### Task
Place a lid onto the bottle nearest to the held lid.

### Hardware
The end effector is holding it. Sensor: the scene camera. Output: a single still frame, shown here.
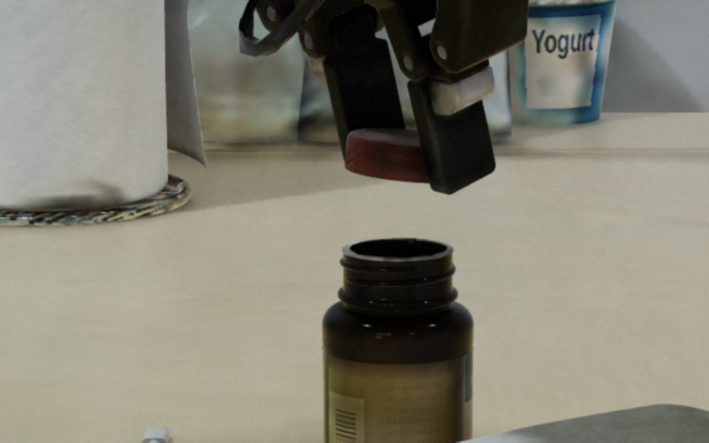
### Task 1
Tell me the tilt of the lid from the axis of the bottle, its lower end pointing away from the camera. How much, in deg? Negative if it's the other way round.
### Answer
-1.3
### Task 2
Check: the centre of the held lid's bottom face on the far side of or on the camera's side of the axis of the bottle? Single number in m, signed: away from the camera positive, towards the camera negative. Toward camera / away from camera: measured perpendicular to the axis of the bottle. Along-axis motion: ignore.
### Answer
0.006
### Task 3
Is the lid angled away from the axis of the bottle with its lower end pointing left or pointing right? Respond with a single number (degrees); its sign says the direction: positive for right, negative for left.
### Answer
-4.9
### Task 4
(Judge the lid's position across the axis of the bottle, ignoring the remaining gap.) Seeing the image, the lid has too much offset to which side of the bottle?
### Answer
The right
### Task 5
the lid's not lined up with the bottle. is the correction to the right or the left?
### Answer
to the left
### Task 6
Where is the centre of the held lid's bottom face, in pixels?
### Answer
(409, 172)
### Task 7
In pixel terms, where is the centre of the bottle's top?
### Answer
(397, 248)
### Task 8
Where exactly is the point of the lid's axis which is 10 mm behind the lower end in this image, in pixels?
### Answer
(412, 140)
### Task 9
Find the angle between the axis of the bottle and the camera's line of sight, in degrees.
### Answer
78.7
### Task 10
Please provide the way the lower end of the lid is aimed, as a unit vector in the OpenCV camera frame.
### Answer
[-0.08, 0.98, 0.16]
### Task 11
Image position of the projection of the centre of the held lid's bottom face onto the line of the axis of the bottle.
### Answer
(397, 175)
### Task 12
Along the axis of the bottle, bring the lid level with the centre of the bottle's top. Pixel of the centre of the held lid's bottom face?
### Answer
(409, 244)
